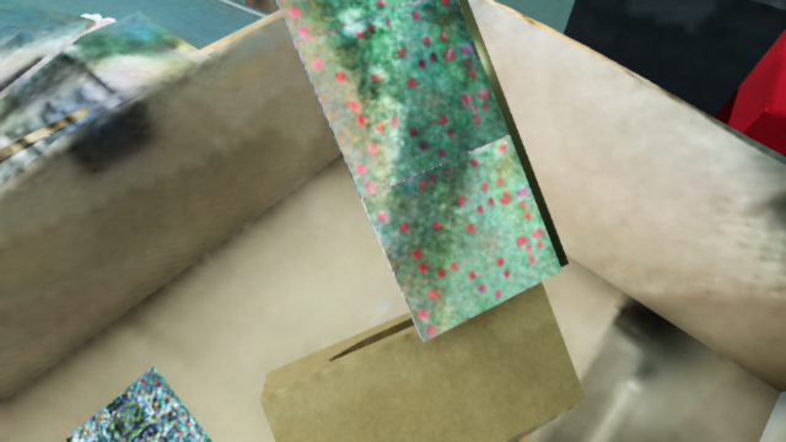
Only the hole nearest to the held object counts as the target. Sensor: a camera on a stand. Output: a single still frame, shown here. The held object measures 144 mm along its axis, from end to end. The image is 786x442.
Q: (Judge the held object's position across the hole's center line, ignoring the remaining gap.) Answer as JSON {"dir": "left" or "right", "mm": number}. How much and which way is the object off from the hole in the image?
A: {"dir": "right", "mm": 20}
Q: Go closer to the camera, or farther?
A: Farther.
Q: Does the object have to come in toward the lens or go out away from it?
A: out
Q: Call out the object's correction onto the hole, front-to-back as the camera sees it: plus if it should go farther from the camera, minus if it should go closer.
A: +15 mm
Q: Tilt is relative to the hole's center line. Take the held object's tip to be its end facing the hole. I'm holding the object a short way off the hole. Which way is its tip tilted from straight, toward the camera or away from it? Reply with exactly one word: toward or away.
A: away
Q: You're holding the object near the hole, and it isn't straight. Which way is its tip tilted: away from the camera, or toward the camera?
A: away
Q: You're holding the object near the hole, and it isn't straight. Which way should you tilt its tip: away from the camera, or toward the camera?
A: toward
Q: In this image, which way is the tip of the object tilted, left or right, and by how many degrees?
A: Right, 2 degrees
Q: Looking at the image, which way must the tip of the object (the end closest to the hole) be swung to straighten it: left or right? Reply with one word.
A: left
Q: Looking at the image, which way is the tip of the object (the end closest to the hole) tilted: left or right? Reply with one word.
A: right
